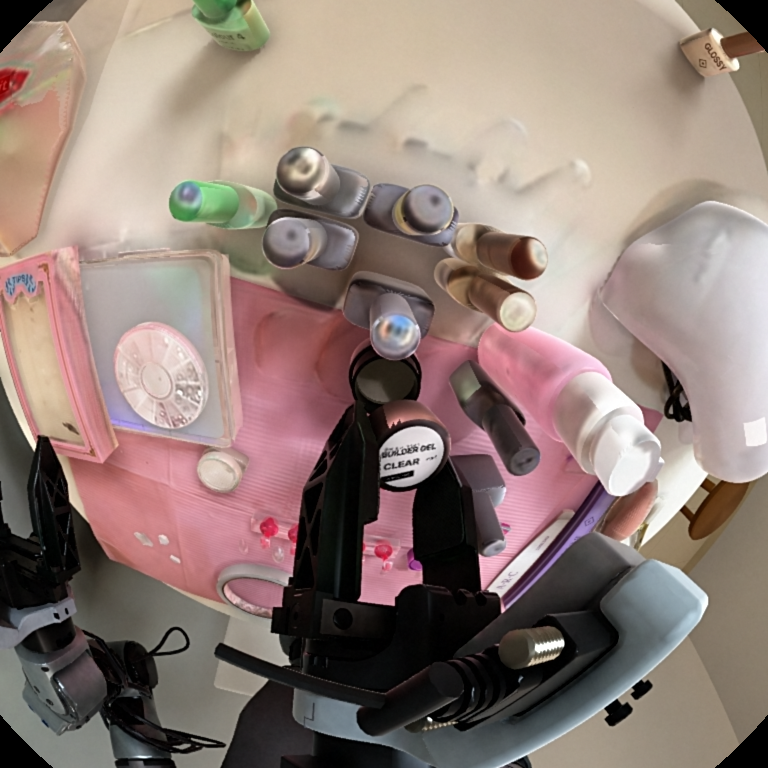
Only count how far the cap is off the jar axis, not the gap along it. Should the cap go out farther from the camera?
No

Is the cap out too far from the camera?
Yes

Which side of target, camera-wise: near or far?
Far.

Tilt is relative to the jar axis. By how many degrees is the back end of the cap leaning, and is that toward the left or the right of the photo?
15°, toward the right.

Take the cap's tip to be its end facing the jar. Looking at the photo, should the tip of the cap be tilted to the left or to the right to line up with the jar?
To the right.

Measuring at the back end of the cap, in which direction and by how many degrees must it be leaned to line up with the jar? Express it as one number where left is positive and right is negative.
+15°

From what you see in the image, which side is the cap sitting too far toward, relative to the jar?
The right
